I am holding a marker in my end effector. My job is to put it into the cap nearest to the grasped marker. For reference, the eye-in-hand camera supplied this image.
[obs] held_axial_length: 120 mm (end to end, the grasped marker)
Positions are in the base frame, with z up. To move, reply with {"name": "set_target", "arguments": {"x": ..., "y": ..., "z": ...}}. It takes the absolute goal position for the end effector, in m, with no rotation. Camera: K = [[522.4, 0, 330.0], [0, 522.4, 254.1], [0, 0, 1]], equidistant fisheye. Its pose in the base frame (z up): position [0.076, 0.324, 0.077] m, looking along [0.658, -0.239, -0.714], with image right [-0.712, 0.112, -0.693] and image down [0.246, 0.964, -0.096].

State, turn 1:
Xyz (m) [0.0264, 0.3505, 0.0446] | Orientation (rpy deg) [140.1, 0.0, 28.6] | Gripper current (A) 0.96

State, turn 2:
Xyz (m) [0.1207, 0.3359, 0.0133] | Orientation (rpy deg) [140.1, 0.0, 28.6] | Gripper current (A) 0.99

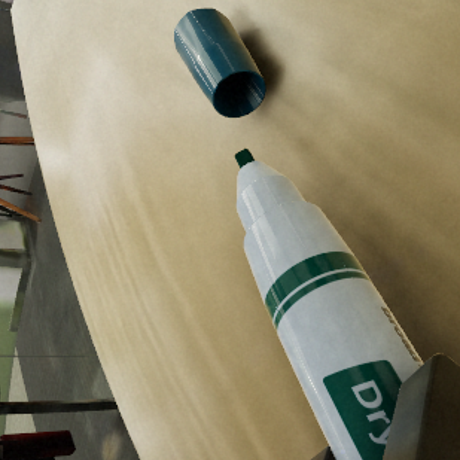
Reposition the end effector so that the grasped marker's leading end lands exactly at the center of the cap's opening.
{"name": "set_target", "arguments": {"x": 0.1278, "y": 0.3156, "z": 0.0077}}
